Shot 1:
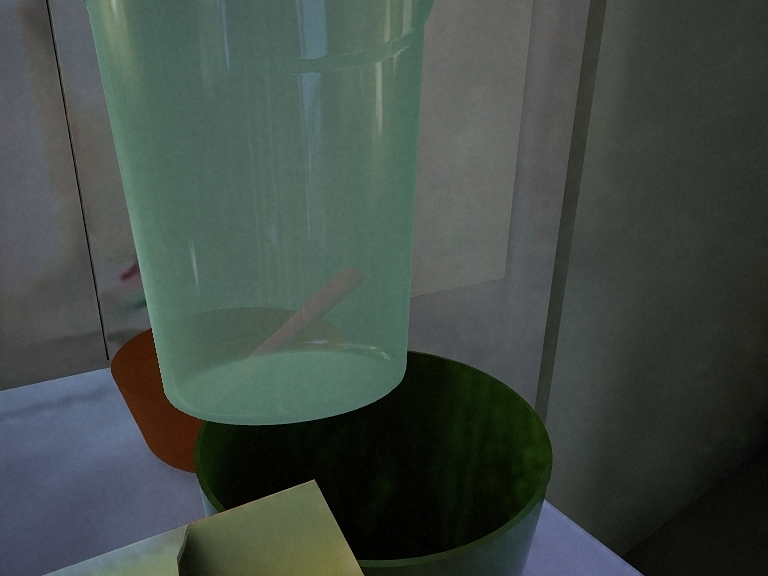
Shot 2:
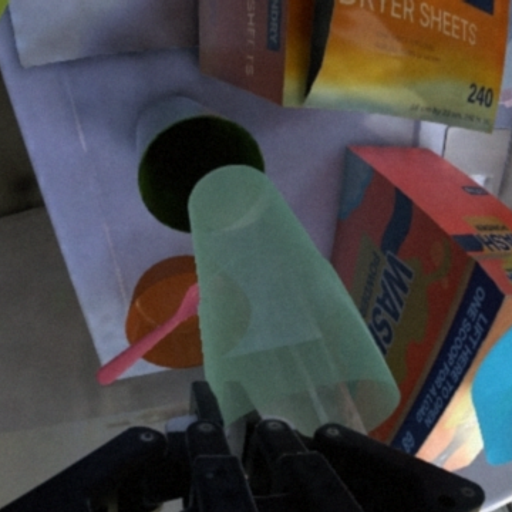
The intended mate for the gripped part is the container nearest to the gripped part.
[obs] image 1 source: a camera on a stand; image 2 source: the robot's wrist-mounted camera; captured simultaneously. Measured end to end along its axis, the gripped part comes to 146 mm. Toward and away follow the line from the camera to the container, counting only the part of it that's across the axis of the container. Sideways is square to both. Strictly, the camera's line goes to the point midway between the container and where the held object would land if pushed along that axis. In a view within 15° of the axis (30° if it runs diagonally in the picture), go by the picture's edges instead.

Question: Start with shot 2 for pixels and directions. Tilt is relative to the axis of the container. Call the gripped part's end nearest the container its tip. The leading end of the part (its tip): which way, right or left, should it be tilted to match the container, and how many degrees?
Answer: Left, 6.3°

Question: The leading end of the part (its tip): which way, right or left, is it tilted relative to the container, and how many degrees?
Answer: Right, 6.3°

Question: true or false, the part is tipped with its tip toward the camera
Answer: true

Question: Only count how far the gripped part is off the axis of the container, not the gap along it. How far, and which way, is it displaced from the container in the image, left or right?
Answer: 7.0 mm right

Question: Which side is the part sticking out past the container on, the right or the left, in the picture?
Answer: right

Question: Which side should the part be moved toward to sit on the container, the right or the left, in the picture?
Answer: left

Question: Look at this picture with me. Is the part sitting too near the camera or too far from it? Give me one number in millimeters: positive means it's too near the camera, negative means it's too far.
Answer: -18.8 mm

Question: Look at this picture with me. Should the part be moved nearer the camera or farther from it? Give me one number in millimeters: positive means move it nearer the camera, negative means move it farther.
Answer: +18.8 mm
